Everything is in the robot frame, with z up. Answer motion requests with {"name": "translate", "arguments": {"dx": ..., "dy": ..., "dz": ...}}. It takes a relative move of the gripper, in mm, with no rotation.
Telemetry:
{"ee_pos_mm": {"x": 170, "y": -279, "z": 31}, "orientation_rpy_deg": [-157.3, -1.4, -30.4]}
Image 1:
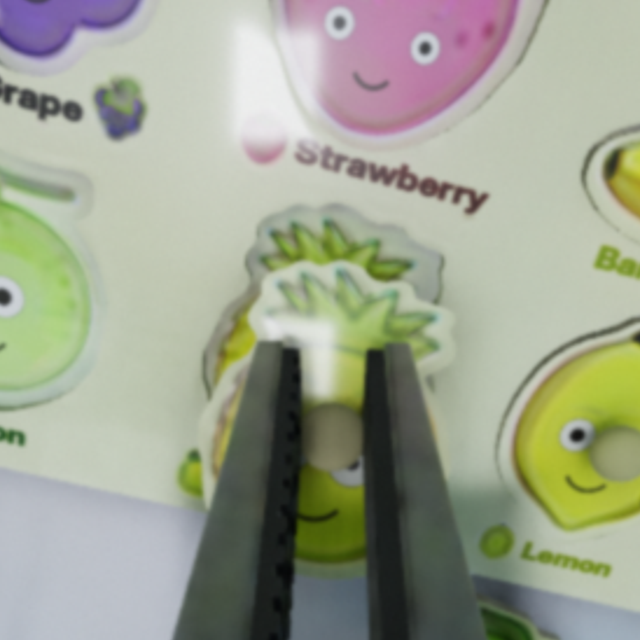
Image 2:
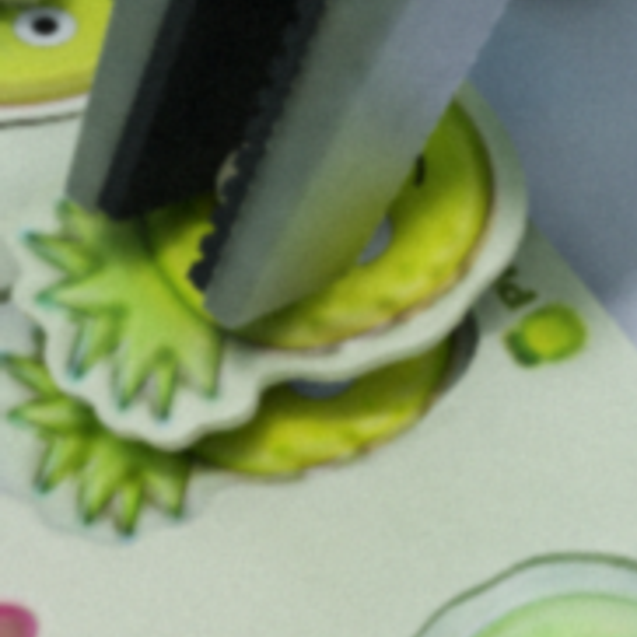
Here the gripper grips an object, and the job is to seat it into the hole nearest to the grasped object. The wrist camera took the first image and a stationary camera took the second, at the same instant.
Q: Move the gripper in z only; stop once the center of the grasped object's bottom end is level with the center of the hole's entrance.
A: {"name": "translate", "arguments": {"dx": 0, "dy": 0, "dz": -14}}
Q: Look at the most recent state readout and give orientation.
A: [-157.3, -1.4, -30.4]
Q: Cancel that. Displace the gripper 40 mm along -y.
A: {"name": "translate", "arguments": {"dx": 0, "dy": -40, "dz": 0}}
